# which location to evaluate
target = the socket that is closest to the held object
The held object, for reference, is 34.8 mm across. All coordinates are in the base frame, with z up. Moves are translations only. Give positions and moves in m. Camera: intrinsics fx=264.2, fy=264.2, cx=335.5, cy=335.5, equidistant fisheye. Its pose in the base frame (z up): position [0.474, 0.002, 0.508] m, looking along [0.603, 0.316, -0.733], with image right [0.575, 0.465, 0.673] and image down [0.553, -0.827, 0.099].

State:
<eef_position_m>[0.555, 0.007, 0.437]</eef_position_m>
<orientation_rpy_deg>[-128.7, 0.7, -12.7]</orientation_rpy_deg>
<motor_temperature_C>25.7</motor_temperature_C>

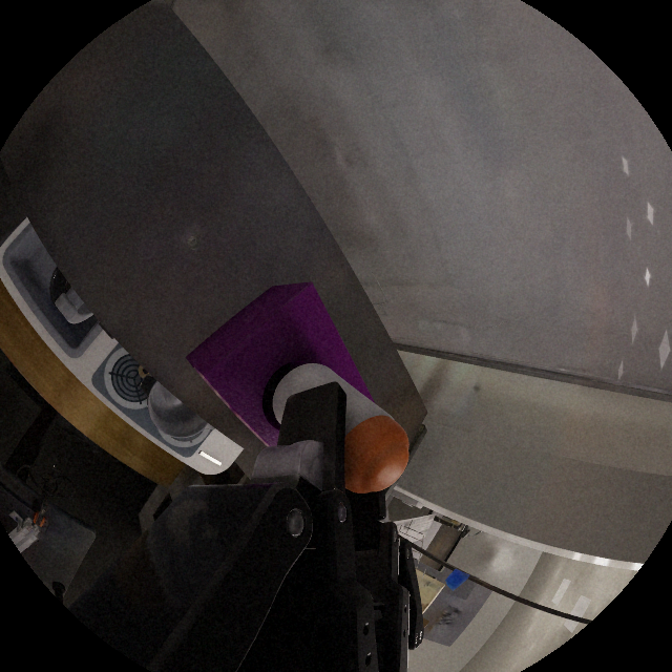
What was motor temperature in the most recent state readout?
25.7 C
